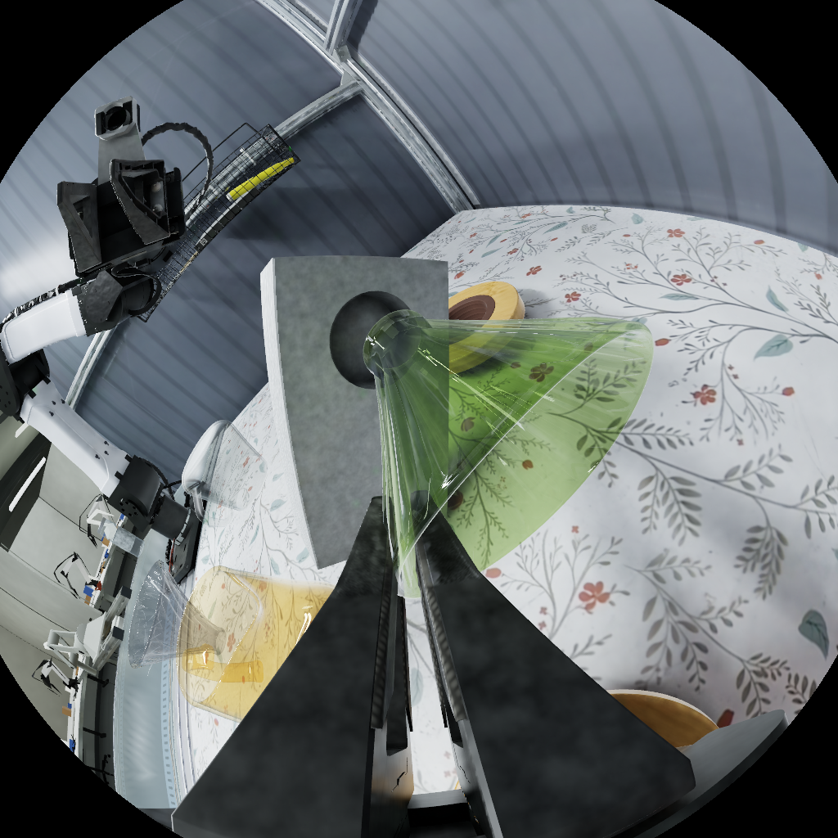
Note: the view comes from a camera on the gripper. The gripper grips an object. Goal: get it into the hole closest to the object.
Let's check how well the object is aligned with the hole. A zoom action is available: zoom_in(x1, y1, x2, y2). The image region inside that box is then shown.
zoom_in(180, 190, 540, 550)
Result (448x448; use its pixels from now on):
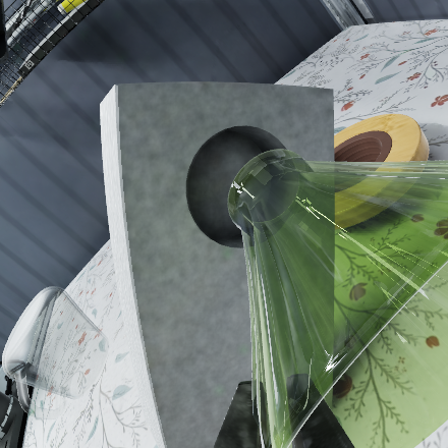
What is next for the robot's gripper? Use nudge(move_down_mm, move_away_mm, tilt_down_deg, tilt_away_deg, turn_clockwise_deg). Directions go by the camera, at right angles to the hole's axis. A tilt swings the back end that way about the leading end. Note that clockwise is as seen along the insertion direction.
nudge(-0.1, -5.8, -22, -7, 0)
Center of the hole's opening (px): (245, 187)
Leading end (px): (268, 190)
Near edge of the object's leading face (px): (227, 187)
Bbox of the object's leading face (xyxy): [225, 147, 307, 230]
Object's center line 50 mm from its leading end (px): (369, 284)
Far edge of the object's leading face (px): (304, 193)
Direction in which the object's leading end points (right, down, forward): [-0.54, -0.60, 0.58]
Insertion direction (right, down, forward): [-0.55, -0.26, 0.80]
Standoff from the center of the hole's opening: 5.6 mm
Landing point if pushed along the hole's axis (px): (260, 189)
